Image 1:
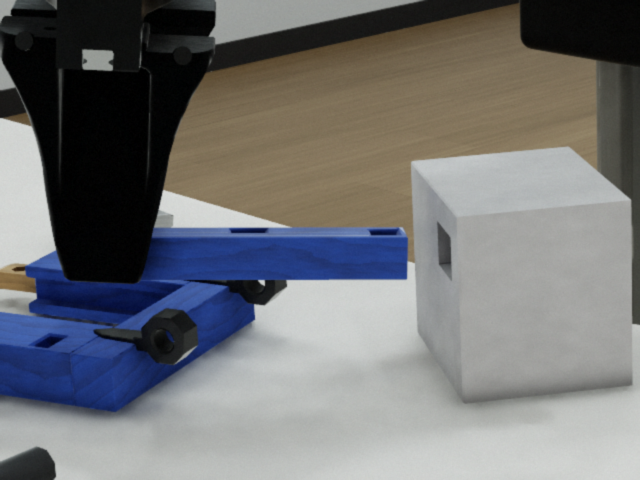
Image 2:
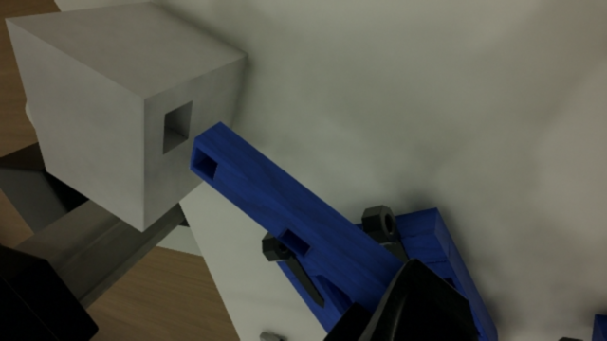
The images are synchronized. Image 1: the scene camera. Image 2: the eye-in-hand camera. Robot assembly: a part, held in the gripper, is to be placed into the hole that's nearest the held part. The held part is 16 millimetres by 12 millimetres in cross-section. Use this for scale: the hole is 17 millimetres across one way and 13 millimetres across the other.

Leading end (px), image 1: [405, 253]
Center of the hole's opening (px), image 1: [444, 251]
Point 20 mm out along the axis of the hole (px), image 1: [374, 258]
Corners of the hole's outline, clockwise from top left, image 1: [437, 220], [450, 237], [452, 282], [438, 264]
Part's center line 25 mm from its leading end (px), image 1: [316, 253]
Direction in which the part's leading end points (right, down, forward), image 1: [1.00, 0.00, 0.04]
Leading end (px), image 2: [204, 144]
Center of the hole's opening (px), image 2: [177, 127]
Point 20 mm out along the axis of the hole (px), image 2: [226, 156]
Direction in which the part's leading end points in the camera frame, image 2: [-0.79, -0.61, 0.08]
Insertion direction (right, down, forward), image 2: [-0.86, -0.49, 0.11]
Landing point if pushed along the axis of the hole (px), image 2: [176, 129]
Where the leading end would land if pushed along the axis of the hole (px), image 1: [444, 249]
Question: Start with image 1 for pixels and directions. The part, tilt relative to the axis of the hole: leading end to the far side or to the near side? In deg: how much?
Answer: 6° to the near side
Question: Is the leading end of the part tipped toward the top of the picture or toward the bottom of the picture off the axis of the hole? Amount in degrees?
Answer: 6° down
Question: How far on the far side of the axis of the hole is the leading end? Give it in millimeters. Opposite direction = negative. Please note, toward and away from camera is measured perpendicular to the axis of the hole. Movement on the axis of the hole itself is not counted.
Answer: 0.2
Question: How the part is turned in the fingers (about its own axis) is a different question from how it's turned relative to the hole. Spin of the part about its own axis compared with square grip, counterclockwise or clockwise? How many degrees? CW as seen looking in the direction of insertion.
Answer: 8° counterclockwise
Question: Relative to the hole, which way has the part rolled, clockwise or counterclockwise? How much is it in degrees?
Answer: 6° counterclockwise
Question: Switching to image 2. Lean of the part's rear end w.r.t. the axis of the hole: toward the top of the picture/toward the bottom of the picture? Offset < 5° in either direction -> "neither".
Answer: Down
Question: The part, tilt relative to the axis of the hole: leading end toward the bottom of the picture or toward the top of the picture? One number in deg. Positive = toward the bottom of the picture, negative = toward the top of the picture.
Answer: -8
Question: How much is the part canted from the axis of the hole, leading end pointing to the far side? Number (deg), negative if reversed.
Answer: -2
